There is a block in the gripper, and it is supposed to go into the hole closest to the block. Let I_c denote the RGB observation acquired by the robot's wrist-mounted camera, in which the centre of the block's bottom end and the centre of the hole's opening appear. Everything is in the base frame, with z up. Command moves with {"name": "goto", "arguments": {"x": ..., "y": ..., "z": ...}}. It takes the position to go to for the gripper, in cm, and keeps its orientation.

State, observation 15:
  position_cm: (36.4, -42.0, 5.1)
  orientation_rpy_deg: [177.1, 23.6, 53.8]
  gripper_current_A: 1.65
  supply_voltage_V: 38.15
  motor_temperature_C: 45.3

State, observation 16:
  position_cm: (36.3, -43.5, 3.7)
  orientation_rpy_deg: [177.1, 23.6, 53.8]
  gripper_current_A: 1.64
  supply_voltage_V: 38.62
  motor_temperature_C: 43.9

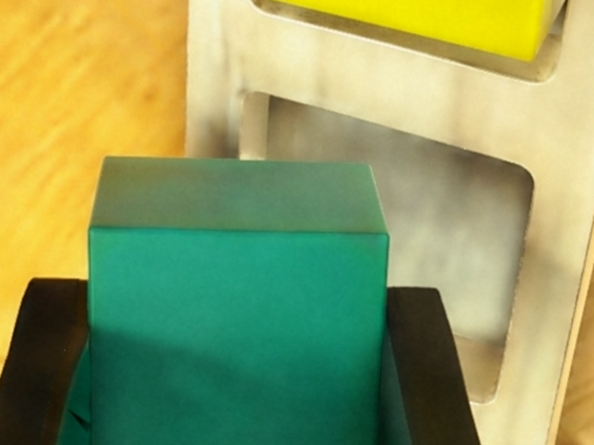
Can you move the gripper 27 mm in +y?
{"name": "goto", "arguments": {"x": 36.3, "y": -40.8, "z": 3.7}}
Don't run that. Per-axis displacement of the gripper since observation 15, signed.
(-0.1, -1.5, -1.4)
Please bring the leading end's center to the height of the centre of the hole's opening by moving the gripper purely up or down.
{"name": "goto", "arguments": {"x": 36.3, "y": -43.5, "z": 2.4}}
